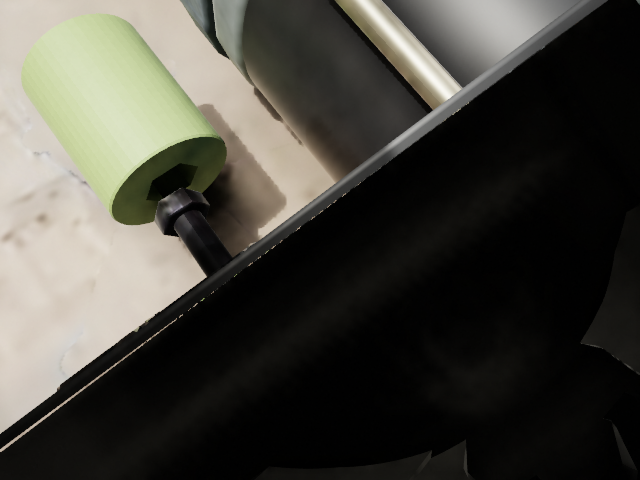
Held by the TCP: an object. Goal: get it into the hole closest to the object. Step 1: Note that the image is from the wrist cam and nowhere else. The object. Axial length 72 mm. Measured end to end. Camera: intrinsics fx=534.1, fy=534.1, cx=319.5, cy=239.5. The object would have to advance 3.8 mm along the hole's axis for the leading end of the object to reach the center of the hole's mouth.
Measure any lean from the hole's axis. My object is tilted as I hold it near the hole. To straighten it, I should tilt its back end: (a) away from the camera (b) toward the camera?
a
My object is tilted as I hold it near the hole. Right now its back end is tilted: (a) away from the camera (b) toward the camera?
b
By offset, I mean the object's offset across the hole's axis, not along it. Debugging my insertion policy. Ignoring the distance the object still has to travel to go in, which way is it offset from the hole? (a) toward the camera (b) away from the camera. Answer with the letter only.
b
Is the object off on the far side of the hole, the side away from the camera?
Yes
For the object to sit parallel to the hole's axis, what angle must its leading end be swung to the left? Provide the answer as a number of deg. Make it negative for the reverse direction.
1
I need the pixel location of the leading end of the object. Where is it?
[176, 205]
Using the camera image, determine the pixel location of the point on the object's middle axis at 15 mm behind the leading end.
[207, 249]
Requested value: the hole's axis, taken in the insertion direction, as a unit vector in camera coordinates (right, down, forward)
[-0.61, -0.77, 0.21]
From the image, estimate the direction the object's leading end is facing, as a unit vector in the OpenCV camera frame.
[-0.58, -0.72, 0.38]
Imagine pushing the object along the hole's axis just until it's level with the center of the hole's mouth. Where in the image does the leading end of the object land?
[168, 193]
